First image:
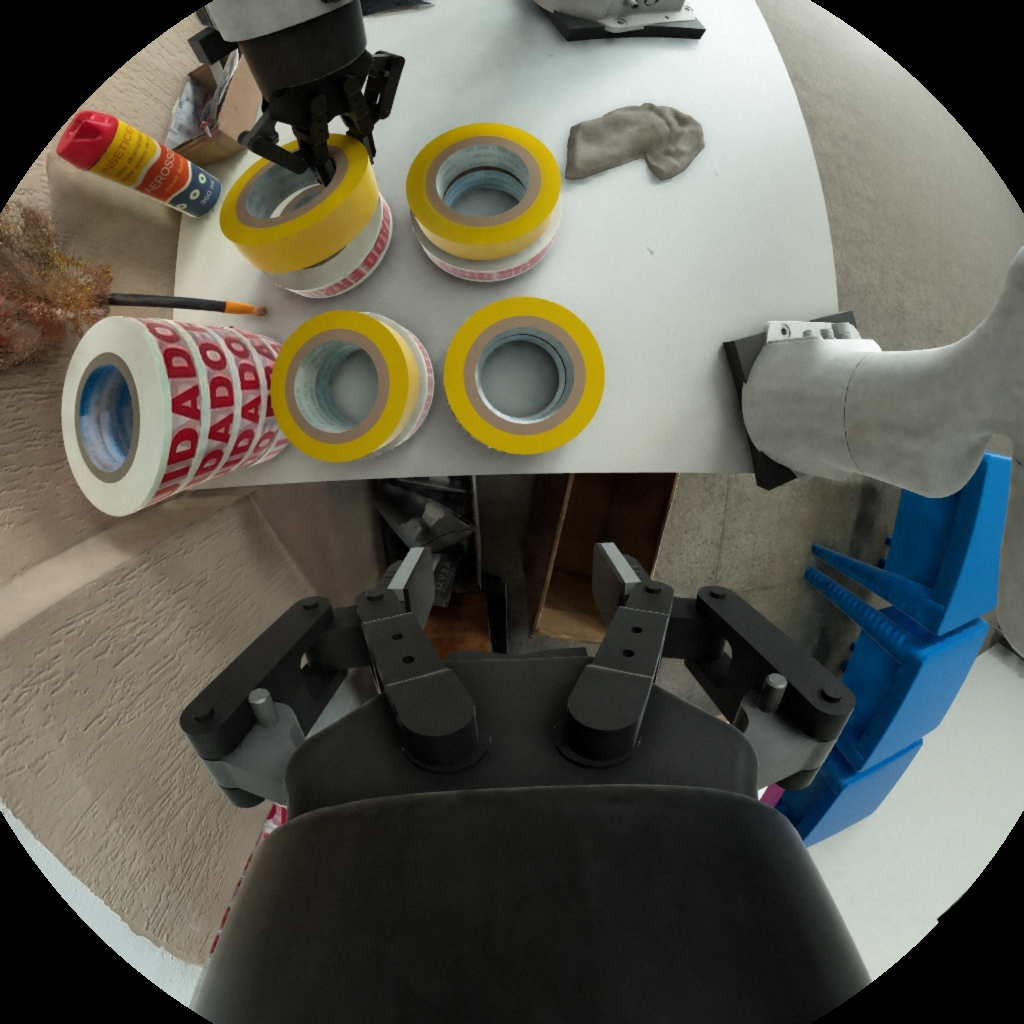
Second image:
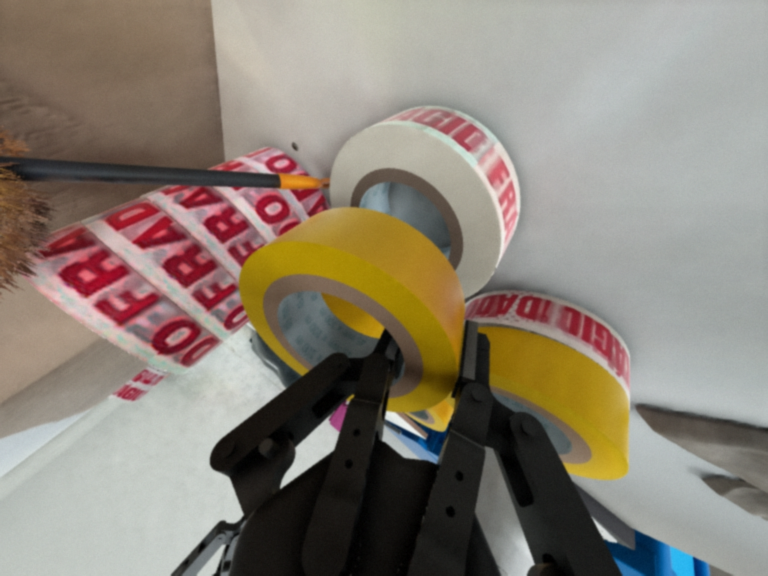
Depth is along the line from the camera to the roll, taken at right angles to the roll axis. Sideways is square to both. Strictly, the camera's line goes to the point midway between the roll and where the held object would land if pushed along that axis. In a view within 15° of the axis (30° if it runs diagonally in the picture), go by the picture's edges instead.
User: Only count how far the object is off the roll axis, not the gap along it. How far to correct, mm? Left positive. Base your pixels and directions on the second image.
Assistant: 14 mm
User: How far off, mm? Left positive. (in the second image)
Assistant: -14 mm
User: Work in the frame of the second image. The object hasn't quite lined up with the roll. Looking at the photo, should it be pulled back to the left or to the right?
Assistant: It should be pulled back to the left.
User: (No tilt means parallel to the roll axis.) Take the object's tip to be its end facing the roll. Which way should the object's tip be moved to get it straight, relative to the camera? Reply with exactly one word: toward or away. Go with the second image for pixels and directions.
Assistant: toward
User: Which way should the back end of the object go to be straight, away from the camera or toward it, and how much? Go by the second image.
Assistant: Away from the camera, 17 degrees.
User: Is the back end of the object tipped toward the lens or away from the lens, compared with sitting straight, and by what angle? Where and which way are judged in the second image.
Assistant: Toward the lens, 17°
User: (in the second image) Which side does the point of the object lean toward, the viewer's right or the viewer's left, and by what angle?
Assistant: The viewer's left, 6°
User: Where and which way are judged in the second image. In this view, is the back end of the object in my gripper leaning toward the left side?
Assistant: No
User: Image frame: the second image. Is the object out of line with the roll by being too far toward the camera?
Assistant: No
